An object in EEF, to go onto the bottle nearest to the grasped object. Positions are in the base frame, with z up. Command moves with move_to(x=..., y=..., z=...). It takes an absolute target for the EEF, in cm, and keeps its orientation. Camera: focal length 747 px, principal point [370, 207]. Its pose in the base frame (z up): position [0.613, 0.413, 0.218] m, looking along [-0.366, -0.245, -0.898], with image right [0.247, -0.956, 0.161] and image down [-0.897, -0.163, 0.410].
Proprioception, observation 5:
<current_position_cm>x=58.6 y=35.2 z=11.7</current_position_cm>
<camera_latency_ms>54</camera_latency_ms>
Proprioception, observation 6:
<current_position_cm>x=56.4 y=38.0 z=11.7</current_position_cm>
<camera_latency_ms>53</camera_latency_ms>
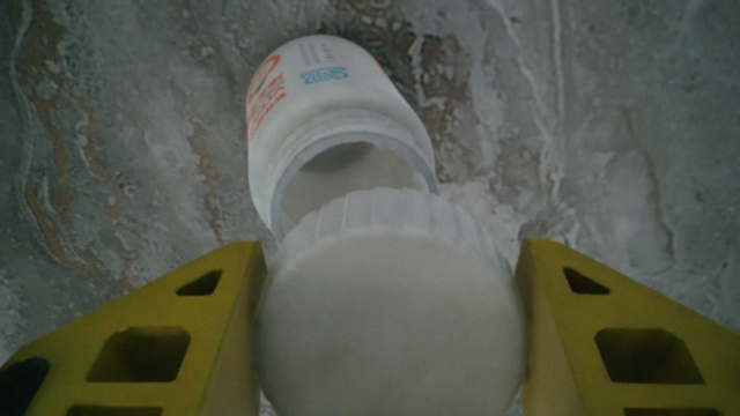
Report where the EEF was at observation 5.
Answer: x=58.6 y=35.2 z=11.7
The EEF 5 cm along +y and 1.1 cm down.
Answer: move_to(x=56.4, y=43.0, z=10.6)
